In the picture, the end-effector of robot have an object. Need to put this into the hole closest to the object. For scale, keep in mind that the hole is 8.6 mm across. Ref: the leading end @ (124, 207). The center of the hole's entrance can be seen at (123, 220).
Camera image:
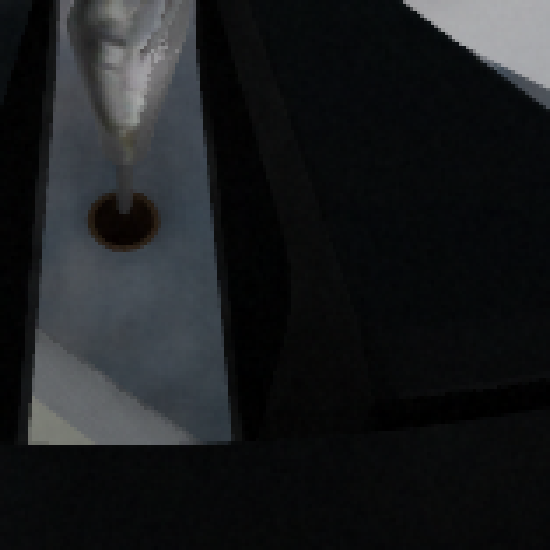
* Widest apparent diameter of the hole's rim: 60 px
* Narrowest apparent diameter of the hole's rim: 50 px
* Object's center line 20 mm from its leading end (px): (124, 138)
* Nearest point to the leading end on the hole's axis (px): (123, 218)
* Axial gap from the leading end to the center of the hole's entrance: 1 mm
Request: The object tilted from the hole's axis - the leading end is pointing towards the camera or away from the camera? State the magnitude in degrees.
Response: 0 degrees
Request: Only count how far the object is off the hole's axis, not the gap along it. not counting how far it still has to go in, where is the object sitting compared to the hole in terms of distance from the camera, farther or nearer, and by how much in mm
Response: farther, 2 mm
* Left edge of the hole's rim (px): (93, 220)
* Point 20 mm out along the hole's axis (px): (123, 152)
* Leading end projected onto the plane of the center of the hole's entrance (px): (124, 209)
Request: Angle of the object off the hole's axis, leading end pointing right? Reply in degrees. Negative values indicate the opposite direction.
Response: 0
